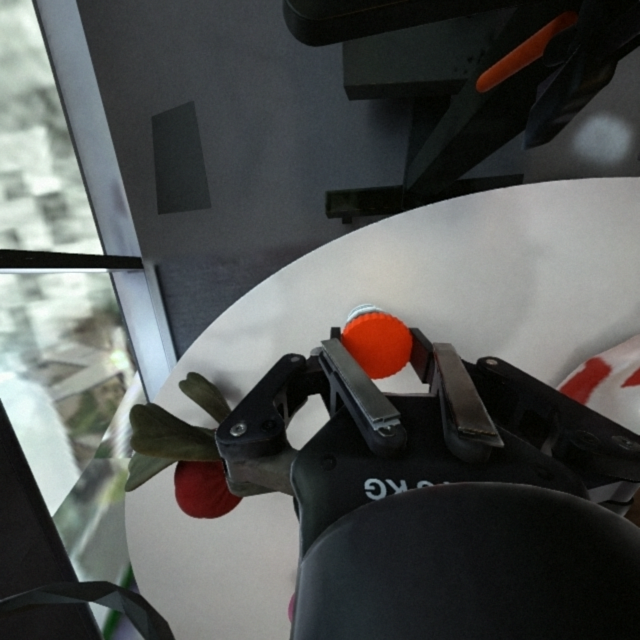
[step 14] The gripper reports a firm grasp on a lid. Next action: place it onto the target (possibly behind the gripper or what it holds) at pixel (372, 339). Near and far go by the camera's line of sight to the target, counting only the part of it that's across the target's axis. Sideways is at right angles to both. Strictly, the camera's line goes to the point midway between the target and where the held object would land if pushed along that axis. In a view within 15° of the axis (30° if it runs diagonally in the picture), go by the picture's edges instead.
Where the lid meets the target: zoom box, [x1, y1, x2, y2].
[330, 280, 450, 400]
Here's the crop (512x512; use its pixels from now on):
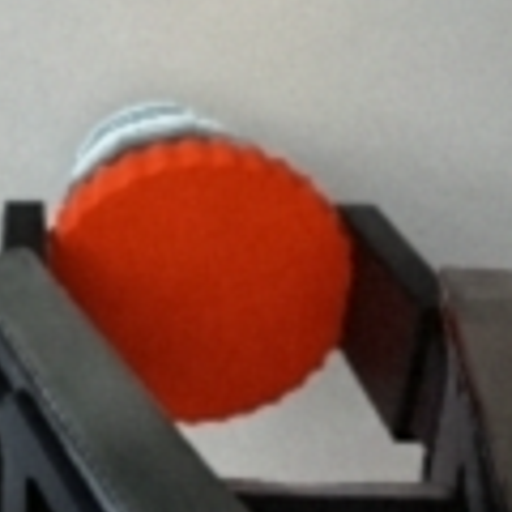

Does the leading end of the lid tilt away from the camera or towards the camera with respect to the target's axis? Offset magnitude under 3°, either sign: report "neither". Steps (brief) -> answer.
Leading end at [188, 277]
10 mm back along its center line: [198, 310]
If it were straight, that would be at [195, 297]
The difference has a component of 13.3 px away from the camera
At about 5.96 px/mm, that's 13.3 / 5.96 = 2.2 mm
Its back end leans asin(2.2 / 10) = 13° that way, so its leading end points towards the camera
=> towards

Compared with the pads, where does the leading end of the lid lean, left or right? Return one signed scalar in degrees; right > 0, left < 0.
0

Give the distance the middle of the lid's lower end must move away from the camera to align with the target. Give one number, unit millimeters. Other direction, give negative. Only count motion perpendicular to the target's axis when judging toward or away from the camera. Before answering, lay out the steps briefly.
Leading end at [188, 277], target at [180, 254]
Gap along the axis ≈ 6.7 mm
Pushed straight on, it lands at [183, 265]
Its miss has a component of 11.6 px away from the camera
Scale that way ≈ 5.46 px/mm
Offset = 11.6 / 5.46 = 2.1 mm
=> -2.1
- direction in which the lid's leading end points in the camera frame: [0.05, -0.42, 0.90]
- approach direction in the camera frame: [0.12, -0.22, 0.97]
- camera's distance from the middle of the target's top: 17.6 cm
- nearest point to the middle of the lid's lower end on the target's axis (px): [184, 266]
